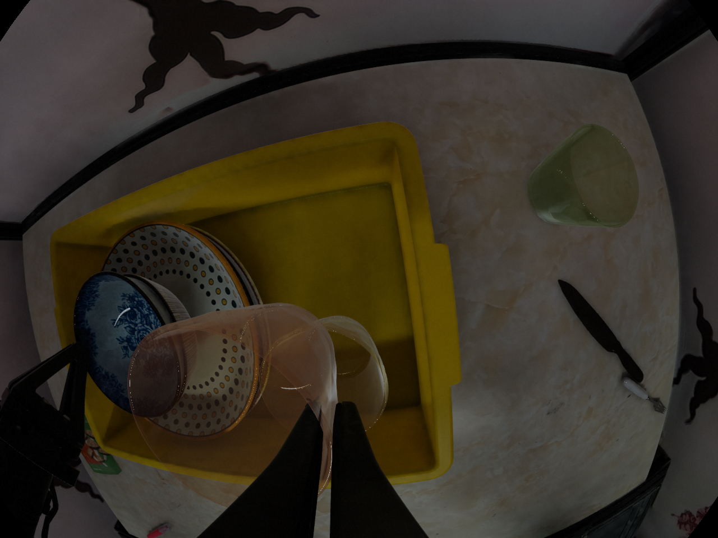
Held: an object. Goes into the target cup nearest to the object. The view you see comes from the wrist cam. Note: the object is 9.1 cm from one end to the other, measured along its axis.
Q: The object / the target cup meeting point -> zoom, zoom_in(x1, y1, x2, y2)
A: zoom_in(80, 90, 440, 450)
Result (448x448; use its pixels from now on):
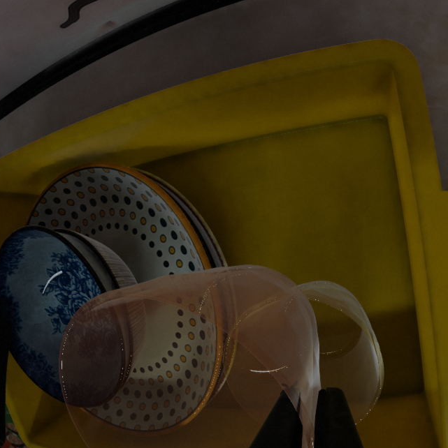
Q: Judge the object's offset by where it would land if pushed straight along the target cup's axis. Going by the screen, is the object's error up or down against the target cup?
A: The error is up on the screen.
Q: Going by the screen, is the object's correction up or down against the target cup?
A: The correction is down on the screen.
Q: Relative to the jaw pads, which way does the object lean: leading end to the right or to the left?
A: right
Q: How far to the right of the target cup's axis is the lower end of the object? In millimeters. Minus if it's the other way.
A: -21
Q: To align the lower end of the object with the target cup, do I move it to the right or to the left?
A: right
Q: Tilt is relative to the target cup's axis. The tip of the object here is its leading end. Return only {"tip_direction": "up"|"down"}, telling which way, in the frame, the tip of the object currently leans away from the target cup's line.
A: {"tip_direction": "up"}
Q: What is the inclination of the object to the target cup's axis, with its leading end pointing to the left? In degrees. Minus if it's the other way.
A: 0
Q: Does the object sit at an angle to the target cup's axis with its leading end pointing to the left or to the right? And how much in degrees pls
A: 0°
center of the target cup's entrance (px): [300, 373]
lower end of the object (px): [255, 325]
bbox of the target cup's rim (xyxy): [226, 300, 380, 436]
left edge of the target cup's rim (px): [226, 367]
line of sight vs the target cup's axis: 28°
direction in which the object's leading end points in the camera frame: [0.05, -0.08, 1.00]
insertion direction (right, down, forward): [0.06, -0.04, 1.00]
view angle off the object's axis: 27°
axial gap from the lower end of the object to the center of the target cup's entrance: 2 mm
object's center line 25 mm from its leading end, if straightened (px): [238, 342]
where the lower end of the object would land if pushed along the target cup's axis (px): [256, 324]
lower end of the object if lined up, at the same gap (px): [299, 375]
